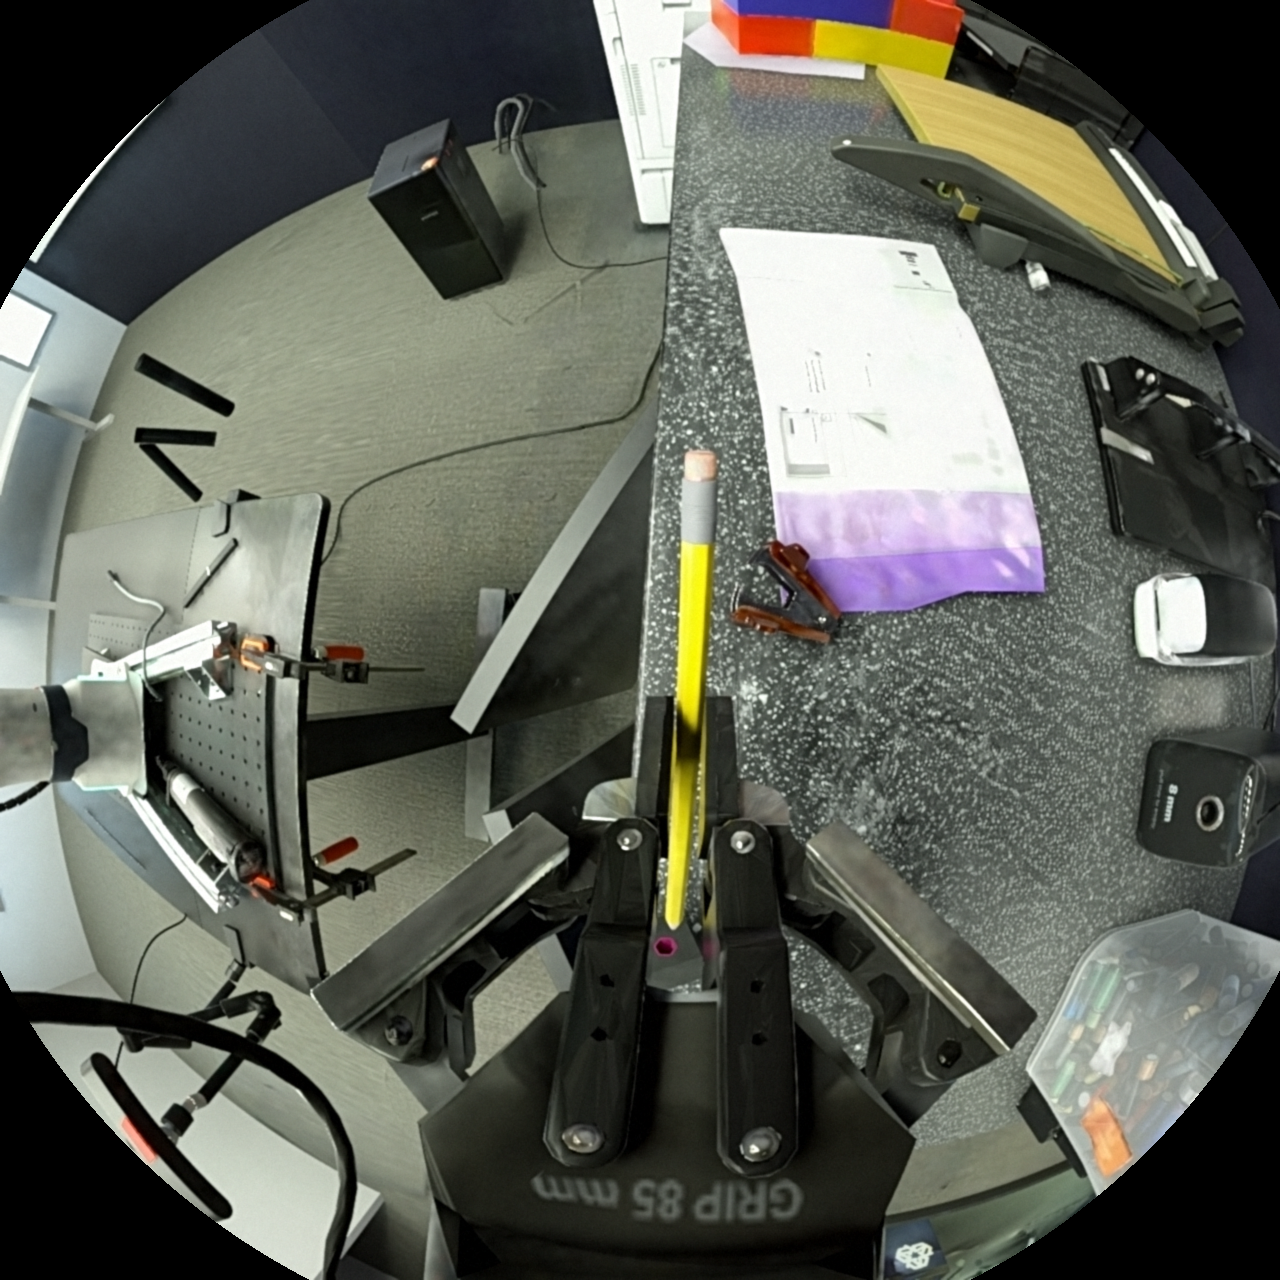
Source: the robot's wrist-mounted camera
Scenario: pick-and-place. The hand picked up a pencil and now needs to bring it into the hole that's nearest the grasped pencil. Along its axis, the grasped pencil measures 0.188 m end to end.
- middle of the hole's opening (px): [665, 946]
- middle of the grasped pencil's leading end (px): [673, 930]
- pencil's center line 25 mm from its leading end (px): [675, 903]
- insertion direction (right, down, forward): [0.09, 0.88, 0.47]
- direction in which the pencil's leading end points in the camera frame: [0.01, 0.87, 0.49]
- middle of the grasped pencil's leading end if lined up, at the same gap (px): [662, 921]
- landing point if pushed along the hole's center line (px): [675, 955]
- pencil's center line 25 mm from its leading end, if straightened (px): [670, 902]
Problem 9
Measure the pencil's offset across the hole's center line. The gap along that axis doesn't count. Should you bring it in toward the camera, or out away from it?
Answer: Out away from it
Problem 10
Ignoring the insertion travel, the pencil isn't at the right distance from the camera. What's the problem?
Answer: It's too close to the camera.
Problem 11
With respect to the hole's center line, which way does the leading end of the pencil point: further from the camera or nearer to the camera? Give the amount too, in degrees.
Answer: further, 1°
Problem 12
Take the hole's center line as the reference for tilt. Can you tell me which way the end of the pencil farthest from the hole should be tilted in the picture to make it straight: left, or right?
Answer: Left
